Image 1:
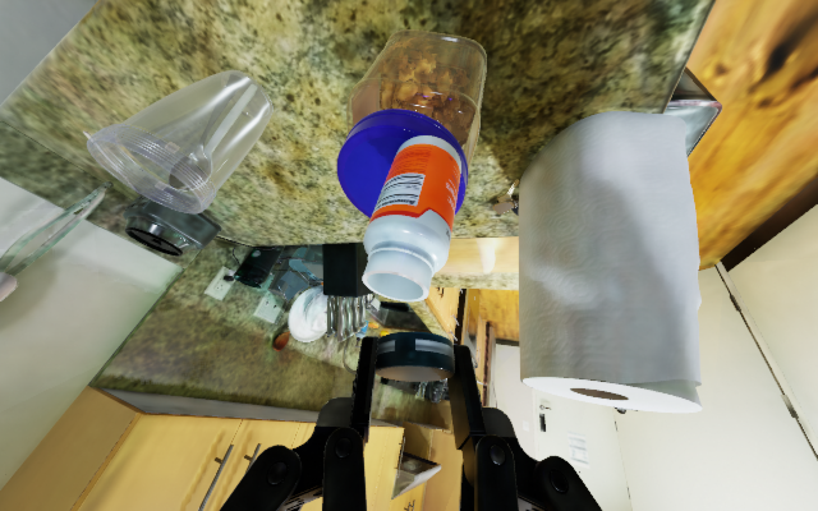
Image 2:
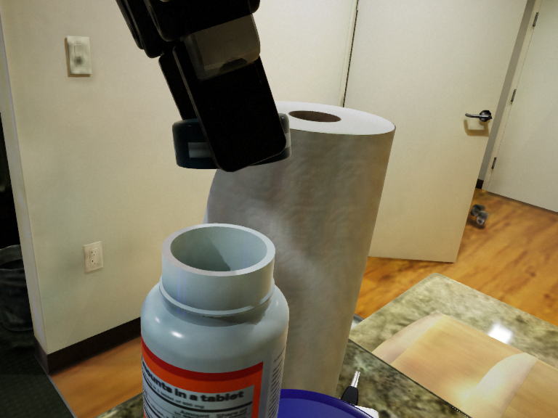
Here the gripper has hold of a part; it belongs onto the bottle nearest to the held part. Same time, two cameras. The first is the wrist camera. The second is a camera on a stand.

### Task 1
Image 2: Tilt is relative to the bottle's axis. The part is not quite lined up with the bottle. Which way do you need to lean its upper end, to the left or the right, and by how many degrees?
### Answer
To the right, 8°
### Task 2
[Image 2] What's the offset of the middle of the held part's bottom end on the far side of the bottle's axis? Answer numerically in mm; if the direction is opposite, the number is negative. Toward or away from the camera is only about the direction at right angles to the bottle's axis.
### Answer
18
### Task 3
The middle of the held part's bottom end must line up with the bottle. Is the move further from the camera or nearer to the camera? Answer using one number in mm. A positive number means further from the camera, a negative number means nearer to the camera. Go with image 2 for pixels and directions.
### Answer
-18
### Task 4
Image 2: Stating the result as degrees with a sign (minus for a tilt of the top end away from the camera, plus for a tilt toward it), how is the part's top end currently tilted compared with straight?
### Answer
-8°
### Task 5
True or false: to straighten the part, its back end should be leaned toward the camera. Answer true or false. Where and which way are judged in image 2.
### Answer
true
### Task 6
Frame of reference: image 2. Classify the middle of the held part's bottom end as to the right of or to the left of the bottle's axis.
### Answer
right
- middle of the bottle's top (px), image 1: [395, 287]
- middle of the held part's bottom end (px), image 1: [414, 344]
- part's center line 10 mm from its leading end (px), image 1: [414, 365]
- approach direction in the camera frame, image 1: [0.22, -0.83, 0.52]
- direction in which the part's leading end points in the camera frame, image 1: [0.03, -0.80, 0.60]
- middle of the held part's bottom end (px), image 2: [234, 159]
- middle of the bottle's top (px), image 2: [219, 246]
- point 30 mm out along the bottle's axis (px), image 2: [223, 157]
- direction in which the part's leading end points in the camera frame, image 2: [0.07, 0.96, 0.26]
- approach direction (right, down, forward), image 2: [-0.09, 0.92, 0.38]
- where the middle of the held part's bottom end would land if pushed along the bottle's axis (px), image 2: [231, 223]
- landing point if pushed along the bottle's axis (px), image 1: [423, 300]
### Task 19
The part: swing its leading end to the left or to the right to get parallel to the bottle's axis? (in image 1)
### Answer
right
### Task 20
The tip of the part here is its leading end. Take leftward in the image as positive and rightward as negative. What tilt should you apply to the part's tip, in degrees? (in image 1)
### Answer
-10°
